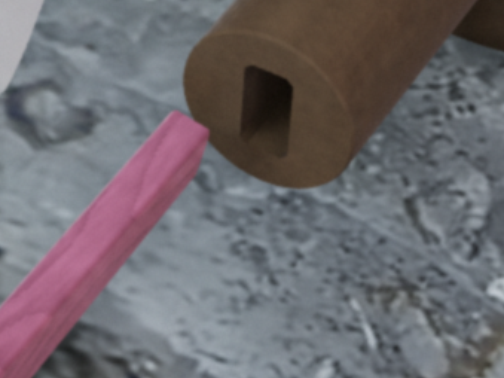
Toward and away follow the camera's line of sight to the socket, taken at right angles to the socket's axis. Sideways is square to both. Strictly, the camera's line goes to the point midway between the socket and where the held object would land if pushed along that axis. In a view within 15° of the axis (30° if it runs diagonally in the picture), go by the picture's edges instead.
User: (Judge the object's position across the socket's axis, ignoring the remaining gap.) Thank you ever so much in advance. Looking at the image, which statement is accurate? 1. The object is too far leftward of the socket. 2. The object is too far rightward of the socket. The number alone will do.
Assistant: 1
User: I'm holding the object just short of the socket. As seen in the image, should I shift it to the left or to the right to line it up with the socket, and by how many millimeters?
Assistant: To the right, 5.7 mm
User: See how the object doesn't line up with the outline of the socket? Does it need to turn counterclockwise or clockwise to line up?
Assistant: counterclockwise
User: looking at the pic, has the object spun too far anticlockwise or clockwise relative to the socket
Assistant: clockwise
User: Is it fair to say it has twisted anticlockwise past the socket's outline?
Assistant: No
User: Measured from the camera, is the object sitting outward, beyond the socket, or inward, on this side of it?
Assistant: Outward
